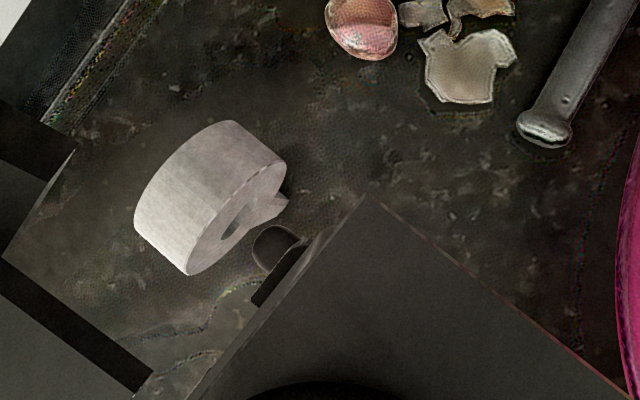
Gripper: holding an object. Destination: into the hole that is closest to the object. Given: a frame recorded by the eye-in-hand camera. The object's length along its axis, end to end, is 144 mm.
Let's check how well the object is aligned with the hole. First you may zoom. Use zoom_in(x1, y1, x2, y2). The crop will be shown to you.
zoom_in(200, 170, 300, 270)
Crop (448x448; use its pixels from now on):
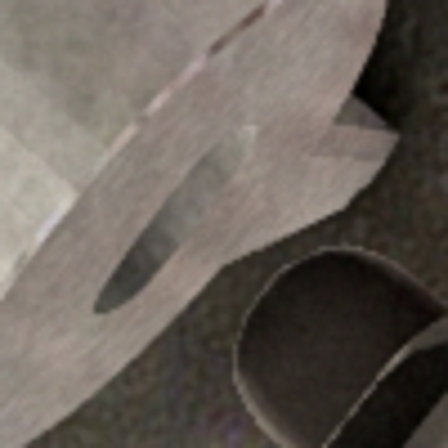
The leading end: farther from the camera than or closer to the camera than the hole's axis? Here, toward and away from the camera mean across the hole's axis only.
Farther
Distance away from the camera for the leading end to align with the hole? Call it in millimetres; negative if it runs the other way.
-4.5
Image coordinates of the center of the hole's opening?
(176, 219)
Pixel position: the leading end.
(268, 291)
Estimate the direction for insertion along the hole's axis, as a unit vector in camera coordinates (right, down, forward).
[-0.77, -0.63, 0.12]
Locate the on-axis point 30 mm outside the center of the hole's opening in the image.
(434, 438)
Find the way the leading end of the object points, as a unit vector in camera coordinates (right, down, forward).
[-0.76, -0.63, 0.14]
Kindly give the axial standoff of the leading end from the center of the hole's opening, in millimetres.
9.7 mm
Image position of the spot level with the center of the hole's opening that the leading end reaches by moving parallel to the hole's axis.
(188, 224)
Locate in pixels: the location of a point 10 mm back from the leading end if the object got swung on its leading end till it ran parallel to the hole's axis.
(351, 363)
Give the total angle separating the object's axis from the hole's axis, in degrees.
1°
